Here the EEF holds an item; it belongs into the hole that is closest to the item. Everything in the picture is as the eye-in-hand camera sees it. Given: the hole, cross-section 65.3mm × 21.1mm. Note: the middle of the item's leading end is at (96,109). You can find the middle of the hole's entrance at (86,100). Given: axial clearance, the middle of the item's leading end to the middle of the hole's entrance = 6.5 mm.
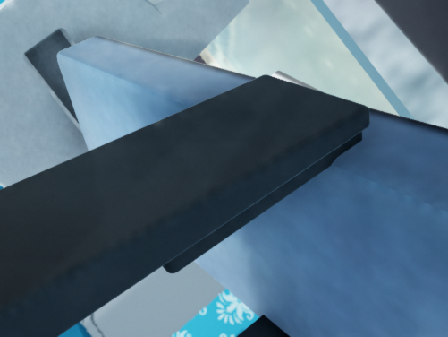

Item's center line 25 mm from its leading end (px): (126,127)
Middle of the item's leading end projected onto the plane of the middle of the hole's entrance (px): (92,105)
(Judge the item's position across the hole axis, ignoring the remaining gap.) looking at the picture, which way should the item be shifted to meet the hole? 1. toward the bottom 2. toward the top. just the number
2
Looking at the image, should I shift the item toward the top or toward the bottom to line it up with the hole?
Shift it toward the top of the image.
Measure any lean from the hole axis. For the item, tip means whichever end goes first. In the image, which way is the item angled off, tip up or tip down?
Tip up
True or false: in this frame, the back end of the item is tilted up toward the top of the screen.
False
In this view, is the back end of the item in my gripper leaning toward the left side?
No
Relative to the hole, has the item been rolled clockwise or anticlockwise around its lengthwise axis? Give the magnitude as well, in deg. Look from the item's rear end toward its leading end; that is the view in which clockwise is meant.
16° clockwise
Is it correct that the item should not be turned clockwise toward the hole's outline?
Yes
